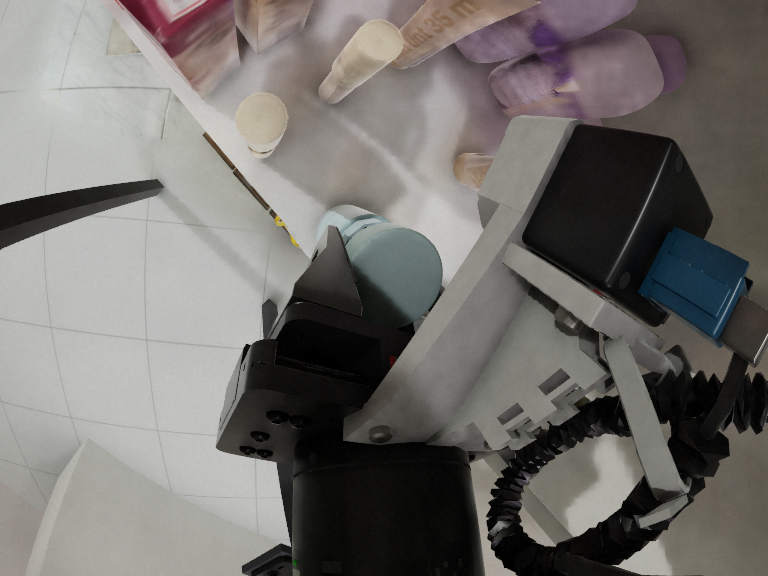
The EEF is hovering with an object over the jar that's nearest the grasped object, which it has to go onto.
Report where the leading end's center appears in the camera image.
(383, 270)
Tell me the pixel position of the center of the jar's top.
(376, 257)
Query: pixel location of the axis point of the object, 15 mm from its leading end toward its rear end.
(396, 280)
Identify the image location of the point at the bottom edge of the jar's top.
(376, 291)
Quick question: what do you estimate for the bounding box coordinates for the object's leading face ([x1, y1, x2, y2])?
[336, 222, 427, 314]
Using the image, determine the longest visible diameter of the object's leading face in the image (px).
96 px
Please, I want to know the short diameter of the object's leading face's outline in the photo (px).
87 px
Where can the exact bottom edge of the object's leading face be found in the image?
(383, 314)
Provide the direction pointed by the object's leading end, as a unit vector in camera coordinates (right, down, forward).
[-0.33, -0.32, 0.89]
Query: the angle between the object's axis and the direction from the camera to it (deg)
26°
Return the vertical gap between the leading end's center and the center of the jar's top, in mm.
23 mm
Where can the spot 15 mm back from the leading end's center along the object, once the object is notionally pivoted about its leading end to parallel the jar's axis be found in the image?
(396, 280)
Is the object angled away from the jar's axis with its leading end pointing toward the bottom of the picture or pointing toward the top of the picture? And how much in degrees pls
0°
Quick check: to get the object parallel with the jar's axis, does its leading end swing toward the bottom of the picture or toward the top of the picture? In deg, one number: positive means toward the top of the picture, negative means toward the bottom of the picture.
0
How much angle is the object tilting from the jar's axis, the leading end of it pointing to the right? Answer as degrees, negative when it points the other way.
0
